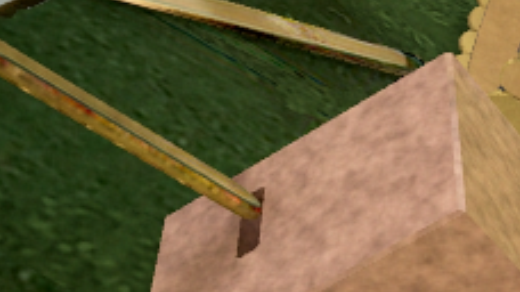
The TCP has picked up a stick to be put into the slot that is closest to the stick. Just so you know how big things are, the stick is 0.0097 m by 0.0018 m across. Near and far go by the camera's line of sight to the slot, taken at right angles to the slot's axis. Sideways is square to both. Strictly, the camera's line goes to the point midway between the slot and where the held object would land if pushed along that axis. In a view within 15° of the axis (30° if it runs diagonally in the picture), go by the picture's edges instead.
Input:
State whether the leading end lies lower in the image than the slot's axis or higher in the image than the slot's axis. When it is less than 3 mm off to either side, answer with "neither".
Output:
neither
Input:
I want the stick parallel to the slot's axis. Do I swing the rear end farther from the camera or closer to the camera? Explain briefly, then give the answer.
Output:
If it were straight, the stick would be seen about 62° from end-on
It's seen about 70° from end-on
Its rear end leans 70 - 62 = 8° farther from the camera, so its leading end points closer to the camera
Answer: closer
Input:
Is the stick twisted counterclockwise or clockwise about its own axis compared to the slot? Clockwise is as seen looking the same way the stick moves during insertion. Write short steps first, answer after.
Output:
Across its leading end, its midline runs from (254,217) to (263,205)
Matched to the slot, that would run from (254,215) to (263,207)
So it's rolled about 27° counterclockwise
Answer: counterclockwise
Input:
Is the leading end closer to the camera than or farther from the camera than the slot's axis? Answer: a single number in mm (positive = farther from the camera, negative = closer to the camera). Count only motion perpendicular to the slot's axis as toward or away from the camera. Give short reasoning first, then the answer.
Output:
Leading end at (258,211), slot at (250,221)
Gap along the axis ≈ 0.3 mm
Pushed straight in, it lands at (260,213)
Its miss has a component of 1.5 px closer to the camera
Scale that way ≈ 3.94 px/mm
Offset = 1.5 / 3.94 = 0.4 mm
Answer: -0.4
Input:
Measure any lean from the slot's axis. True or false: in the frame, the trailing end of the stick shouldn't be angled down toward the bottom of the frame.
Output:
True
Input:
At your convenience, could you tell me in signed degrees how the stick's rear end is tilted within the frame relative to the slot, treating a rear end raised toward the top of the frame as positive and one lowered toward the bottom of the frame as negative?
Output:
-10°
